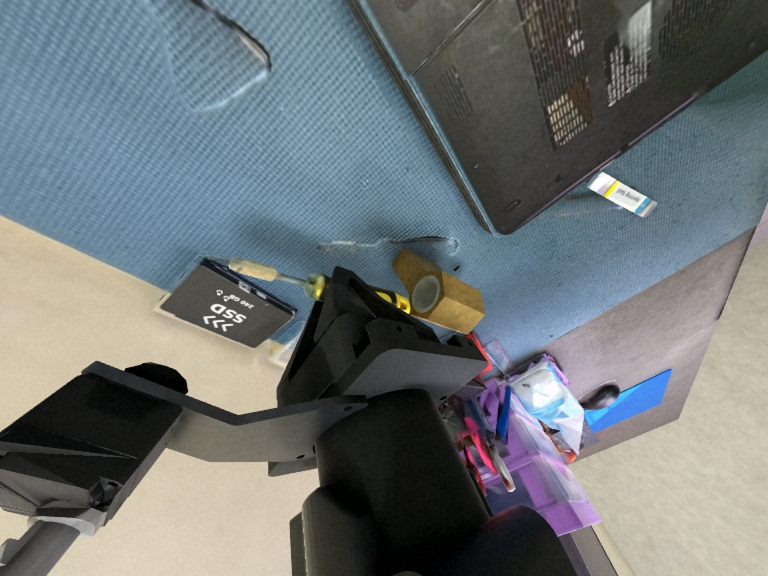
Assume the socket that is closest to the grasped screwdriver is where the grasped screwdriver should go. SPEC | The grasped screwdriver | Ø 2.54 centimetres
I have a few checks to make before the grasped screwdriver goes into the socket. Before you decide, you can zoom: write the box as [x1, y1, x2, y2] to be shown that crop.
[310, 230, 440, 360]
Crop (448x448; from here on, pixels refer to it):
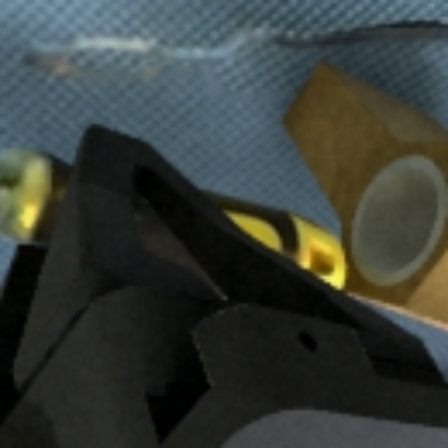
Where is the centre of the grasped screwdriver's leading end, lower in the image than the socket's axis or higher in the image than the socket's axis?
lower
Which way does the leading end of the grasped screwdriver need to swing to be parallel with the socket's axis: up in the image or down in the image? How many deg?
4° down
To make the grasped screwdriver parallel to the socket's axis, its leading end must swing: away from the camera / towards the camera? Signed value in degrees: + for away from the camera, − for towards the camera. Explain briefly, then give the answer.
If it were straight, the grasped screwdriver would be seen about 54° from end-on
It's seen about 48° from end-on
Its tail end leans 54 - 48 = 6° towards the camera, so its leading end points away from the camera
=> -6
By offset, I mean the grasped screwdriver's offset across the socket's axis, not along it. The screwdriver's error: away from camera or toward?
Away from the camera.
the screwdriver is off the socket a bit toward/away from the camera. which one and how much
away, 13.0 mm
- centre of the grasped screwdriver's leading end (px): x=329, y=274
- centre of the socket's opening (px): x=396, y=219
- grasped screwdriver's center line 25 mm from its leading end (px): x=251, y=254
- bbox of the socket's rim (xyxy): [358, 167, 438, 273]
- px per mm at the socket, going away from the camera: 2.7
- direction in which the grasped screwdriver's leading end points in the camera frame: [0.78, 0.23, 0.58]
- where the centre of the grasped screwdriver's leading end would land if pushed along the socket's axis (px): x=337, y=277
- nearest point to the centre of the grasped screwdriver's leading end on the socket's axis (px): x=388, y=215
